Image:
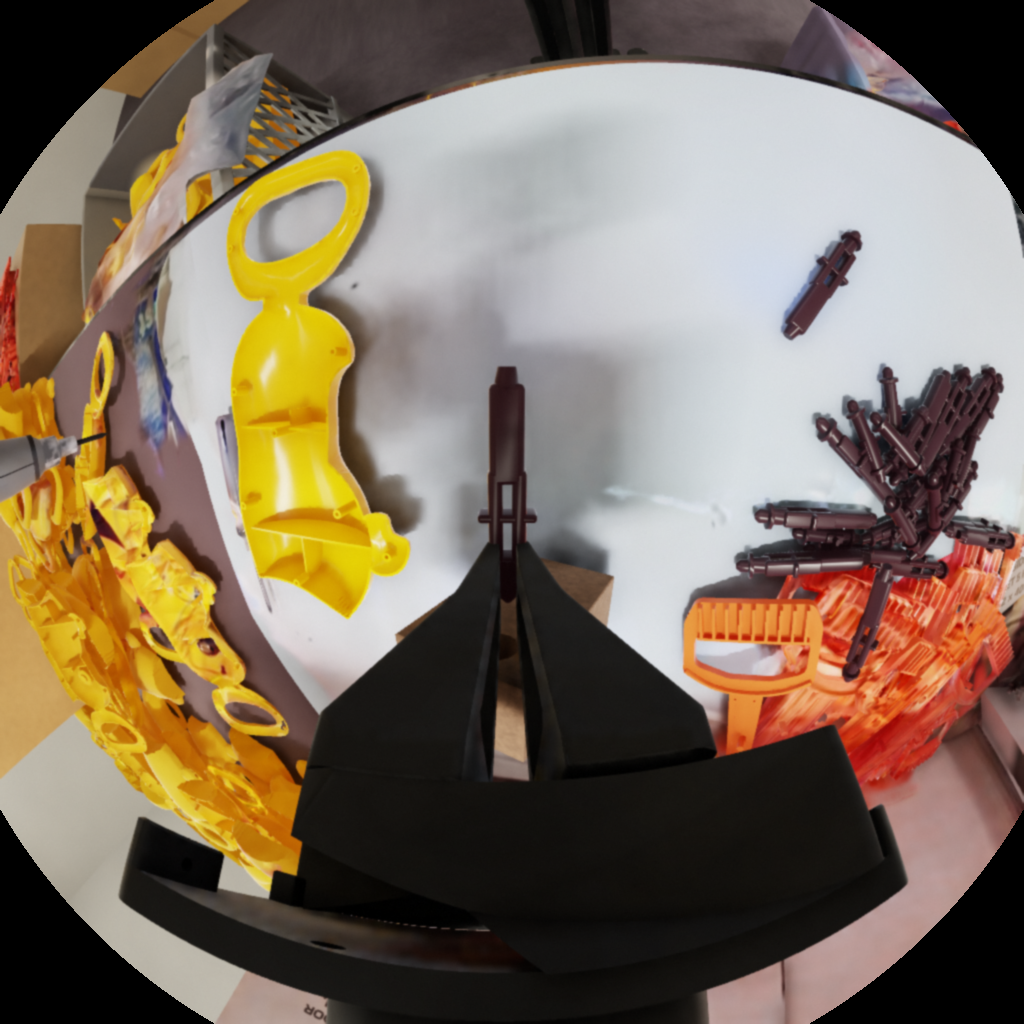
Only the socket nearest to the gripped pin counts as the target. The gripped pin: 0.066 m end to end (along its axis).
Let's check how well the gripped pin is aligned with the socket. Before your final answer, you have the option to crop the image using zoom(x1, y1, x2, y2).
zoom(390, 470, 650, 730)
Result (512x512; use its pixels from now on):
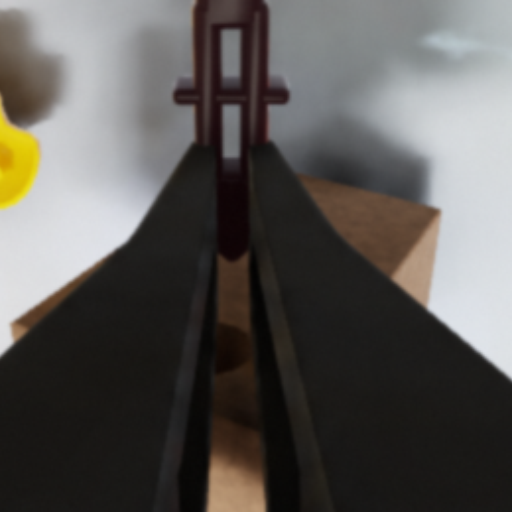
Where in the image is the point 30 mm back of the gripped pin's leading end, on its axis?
[231, 68]
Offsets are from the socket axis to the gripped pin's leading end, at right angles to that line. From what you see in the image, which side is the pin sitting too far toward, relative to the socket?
The right
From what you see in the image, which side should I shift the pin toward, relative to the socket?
The left
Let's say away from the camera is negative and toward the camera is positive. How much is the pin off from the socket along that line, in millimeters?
-3 mm
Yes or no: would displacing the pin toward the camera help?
Yes
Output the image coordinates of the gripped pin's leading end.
[232, 257]
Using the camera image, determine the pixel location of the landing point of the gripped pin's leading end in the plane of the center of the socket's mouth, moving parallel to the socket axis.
[231, 336]
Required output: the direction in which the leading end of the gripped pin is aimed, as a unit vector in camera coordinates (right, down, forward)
[0.00, 0.94, 0.35]
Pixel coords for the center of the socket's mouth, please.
[213, 347]
